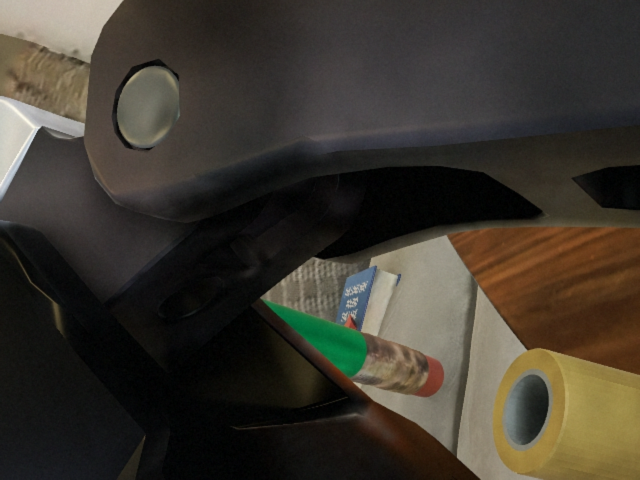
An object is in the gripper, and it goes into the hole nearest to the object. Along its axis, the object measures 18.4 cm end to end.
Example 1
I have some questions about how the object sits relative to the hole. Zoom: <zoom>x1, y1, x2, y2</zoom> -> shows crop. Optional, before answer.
<zoom>230, 130, 580, 480</zoom>
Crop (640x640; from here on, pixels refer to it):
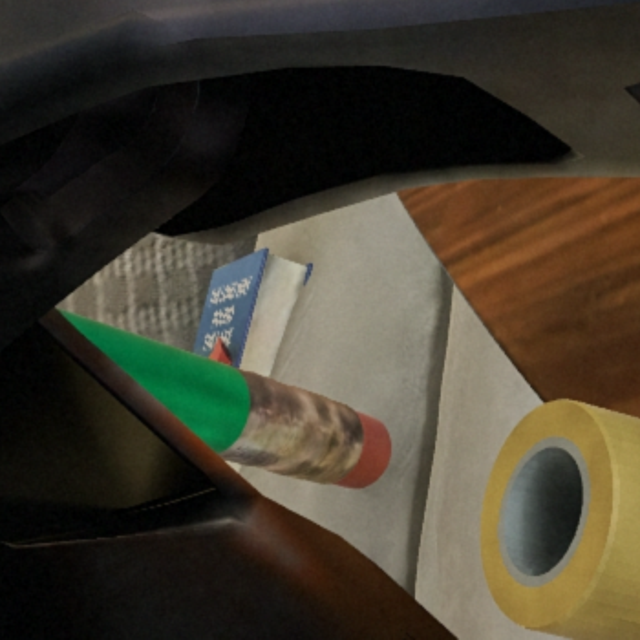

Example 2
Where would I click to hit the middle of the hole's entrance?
x=542, y=511

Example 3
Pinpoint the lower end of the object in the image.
x=363, y=453

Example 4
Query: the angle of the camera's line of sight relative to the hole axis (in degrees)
57

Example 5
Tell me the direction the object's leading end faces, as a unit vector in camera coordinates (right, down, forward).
[0.68, 0.28, 0.67]

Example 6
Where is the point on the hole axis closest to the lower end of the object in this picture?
x=365, y=467

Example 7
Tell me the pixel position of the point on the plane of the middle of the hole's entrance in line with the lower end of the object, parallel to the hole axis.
x=539, y=497

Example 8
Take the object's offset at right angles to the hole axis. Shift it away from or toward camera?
Toward

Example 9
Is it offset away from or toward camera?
Away

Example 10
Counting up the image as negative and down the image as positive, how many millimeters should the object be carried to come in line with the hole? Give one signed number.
+1 mm

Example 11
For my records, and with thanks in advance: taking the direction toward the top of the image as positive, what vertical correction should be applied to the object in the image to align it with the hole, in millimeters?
-1 mm

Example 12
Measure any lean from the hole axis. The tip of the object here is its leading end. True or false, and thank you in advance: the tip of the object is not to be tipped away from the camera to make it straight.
True

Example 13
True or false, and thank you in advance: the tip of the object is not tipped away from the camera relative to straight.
False

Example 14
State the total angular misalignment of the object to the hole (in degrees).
28

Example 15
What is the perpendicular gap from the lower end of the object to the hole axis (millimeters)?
2
